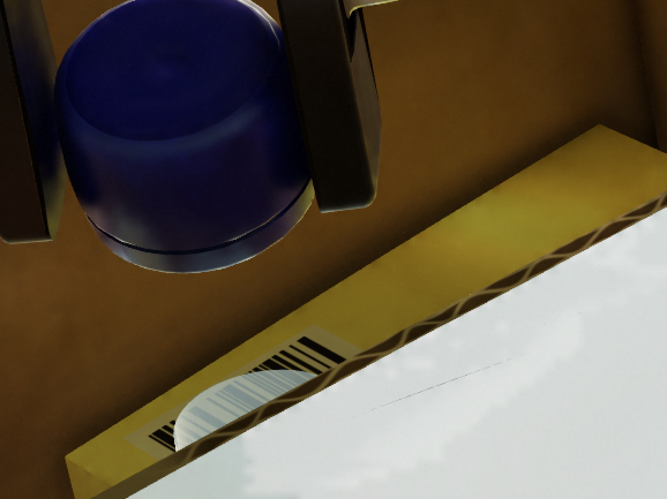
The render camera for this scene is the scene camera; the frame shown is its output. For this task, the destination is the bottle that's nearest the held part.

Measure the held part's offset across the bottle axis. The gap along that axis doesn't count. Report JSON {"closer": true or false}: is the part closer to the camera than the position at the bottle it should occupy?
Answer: {"closer": false}

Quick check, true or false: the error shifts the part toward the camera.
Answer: False

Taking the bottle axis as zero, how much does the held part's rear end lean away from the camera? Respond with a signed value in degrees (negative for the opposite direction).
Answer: -15

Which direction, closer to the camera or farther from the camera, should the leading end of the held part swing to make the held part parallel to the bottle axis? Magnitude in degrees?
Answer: Closer, 15°

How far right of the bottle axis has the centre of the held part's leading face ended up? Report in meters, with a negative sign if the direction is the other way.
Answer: -0.001

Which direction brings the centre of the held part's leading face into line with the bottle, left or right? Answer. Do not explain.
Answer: Right

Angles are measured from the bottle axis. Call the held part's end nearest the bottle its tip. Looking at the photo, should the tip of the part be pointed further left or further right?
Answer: It should be pointed further left.

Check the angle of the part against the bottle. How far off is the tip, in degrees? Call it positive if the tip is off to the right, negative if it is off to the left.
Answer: +3°

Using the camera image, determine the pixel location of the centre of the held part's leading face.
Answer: x=203, y=186

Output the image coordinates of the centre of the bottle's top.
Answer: x=261, y=420

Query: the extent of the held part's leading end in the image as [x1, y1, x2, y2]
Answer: [86, 98, 322, 276]

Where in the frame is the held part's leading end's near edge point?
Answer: x=223, y=272

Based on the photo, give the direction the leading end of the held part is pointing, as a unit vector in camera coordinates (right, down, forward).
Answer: [0.20, 0.65, 0.73]

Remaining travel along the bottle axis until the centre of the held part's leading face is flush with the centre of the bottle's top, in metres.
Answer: 0.031 m

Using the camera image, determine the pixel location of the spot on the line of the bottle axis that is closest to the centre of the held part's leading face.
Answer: x=219, y=215

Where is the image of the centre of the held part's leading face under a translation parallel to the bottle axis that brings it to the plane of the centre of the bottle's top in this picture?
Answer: x=245, y=389
